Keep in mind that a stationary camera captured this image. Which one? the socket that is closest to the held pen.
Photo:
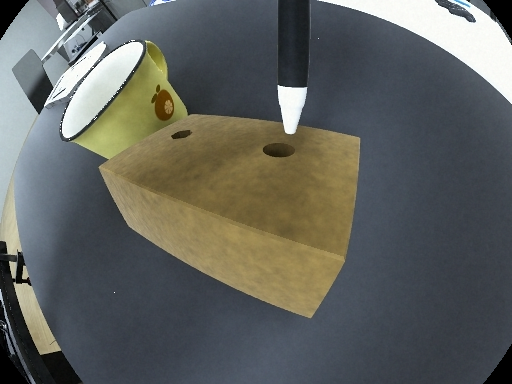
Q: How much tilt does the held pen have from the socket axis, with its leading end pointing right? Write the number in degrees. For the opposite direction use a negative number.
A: -1.1
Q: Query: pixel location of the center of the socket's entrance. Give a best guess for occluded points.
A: (278, 149)
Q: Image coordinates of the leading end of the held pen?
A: (290, 132)
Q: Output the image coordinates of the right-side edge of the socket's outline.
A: (295, 150)
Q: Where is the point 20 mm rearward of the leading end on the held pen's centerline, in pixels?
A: (292, 80)
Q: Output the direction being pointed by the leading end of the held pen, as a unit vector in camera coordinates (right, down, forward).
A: [0.02, 0.78, 0.63]
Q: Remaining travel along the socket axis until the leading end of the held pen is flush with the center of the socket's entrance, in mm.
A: 7.4 mm
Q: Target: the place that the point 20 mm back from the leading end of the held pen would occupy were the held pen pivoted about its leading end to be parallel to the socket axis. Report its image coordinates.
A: (291, 80)
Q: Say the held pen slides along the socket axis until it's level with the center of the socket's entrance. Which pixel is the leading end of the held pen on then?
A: (289, 149)
